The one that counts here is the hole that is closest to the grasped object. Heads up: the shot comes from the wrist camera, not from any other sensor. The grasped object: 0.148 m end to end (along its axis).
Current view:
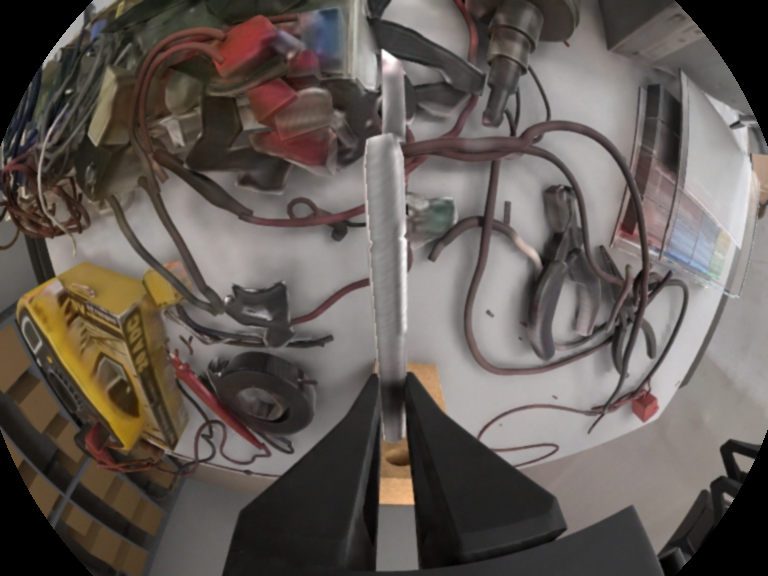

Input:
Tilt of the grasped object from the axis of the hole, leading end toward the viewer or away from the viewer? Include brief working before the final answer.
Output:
Leading end at (393, 439)
50 mm back along its center line: (391, 372)
If it were straight, that would be at (417, 364)
The difference has a component of 12.7 px toward the viewer
At about 1.76 px/mm, that's 12.7 / 1.76 = 7.2 mm
Its tail end leans asin(7.2 / 50) = 8° that way, so its leading end points away from the viewer
=> Away
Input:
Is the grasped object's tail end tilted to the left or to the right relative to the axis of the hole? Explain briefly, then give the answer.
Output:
Leading end at (393, 439)
50 mm back along its center line: (391, 372)
If it were straight, that would be at (417, 364)
The difference has a component of 21.8 px to the left
At about 2.72 px/mm, that's 21.8 / 2.72 = 8.0 mm
Its tail end leans asin(8.0 / 50) = 9° that way, so its leading end points to the right
=> Left
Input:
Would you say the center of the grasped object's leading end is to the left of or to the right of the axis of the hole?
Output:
Left
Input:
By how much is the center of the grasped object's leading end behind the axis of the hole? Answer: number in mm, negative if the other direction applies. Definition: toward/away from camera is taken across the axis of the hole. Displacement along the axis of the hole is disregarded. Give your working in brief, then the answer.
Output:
Leading end at (393, 439), hole at (399, 457)
Gap along the axis ≈ 2.7 mm
Pushed straight in, it lands at (392, 442)
Its miss has a component of 12.3 px away from the viewer
Scale that way ≈ 1.65 px/mm
Offset = 12.3 / 1.65 = 7.5 mm
=> 7.5
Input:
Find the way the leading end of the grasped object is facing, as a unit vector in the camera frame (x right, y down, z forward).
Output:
[0.04, 0.86, 0.51]
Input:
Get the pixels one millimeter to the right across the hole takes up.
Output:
2.1
